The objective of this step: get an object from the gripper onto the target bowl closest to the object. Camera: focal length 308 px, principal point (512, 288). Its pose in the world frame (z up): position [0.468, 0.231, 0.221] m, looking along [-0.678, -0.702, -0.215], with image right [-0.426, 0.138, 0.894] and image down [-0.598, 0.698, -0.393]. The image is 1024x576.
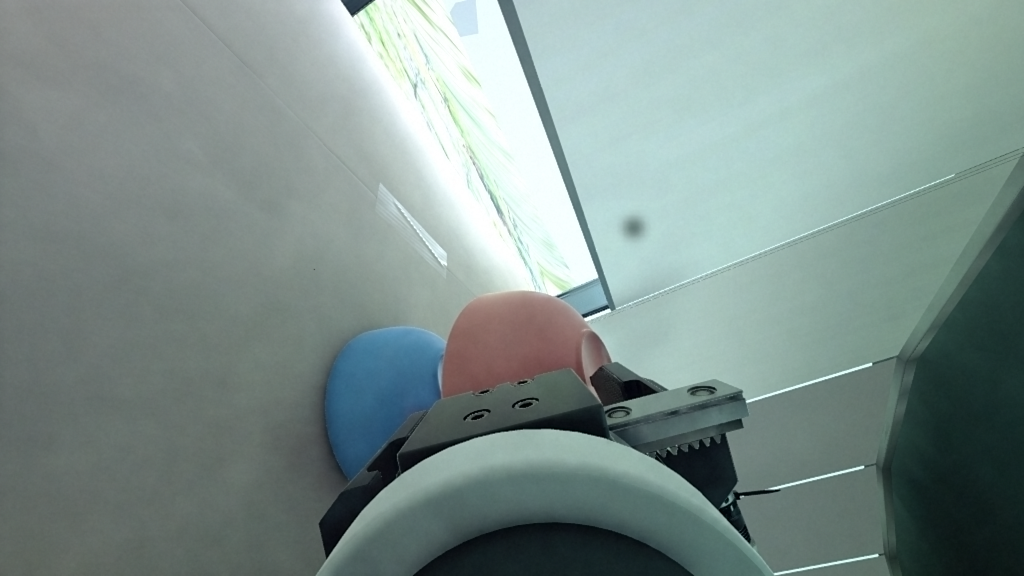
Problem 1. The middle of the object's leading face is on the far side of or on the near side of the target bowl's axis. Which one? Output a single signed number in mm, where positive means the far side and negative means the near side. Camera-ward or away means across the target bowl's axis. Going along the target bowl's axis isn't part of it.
-25.1

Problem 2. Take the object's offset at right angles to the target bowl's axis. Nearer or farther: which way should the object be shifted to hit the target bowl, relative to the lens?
Farther

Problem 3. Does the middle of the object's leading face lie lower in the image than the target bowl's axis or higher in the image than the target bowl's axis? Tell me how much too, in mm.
Lower, 18.6 mm

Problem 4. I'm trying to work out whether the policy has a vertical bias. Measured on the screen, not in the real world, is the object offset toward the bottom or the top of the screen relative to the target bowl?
Bottom

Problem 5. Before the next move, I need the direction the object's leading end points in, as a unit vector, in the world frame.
[-0.18, -0.24, -0.95]

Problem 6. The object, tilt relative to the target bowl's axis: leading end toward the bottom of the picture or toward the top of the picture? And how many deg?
Up, 6.7°

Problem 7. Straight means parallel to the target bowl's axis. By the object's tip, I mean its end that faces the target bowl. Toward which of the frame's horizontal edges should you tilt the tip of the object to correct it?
Toward the bottom edge

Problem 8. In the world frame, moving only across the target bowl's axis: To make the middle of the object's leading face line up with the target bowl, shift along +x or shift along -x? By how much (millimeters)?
-x, 12.2 mm

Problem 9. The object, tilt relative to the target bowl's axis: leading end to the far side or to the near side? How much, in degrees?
Far side, 16.2°

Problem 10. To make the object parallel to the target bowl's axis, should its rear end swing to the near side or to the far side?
Far side

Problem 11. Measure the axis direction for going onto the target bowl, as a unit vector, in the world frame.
[0.00, 0.00, -1.00]

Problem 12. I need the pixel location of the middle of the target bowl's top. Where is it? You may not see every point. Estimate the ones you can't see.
(456, 384)

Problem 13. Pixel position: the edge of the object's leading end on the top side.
(493, 293)

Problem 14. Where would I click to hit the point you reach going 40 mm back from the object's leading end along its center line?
(572, 380)

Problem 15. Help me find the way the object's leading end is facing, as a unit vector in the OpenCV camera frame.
[-0.81, 0.31, 0.50]

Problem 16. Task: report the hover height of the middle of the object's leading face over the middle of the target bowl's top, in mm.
53.2 mm

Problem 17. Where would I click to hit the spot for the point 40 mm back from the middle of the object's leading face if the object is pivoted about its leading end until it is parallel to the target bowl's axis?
(574, 370)

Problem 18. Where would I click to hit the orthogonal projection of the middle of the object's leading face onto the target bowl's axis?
(518, 361)

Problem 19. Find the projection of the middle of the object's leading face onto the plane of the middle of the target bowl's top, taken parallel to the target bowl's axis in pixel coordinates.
(447, 415)

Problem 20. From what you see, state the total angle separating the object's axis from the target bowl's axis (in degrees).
17.5°
